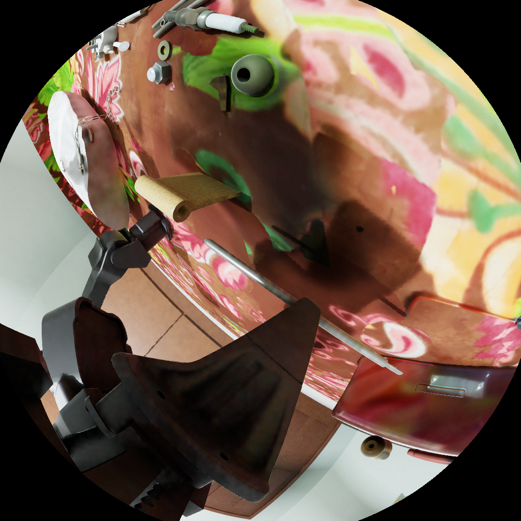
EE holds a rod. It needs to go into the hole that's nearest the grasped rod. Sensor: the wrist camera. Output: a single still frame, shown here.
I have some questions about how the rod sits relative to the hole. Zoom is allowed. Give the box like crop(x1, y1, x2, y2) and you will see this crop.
crop(160, 180, 260, 280)
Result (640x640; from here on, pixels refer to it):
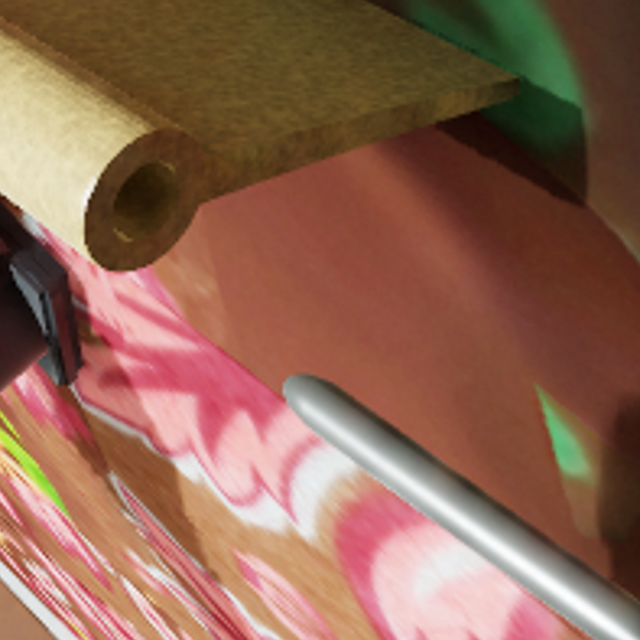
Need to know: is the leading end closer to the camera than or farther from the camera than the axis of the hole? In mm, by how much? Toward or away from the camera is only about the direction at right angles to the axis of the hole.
farther, 6.3 mm
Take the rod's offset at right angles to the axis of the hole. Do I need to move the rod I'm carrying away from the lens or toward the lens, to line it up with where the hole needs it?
I need to move it toward the lens.
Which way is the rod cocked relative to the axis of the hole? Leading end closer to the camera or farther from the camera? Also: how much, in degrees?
farther, 0.3°
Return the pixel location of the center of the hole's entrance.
(146, 202)
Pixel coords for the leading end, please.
(288, 381)
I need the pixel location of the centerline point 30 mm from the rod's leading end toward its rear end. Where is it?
(547, 570)
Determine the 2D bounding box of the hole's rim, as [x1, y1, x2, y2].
[111, 160, 180, 242]
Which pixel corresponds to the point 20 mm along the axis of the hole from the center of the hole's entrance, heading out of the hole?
(287, 299)
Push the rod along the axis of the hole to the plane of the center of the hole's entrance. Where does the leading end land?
(145, 276)
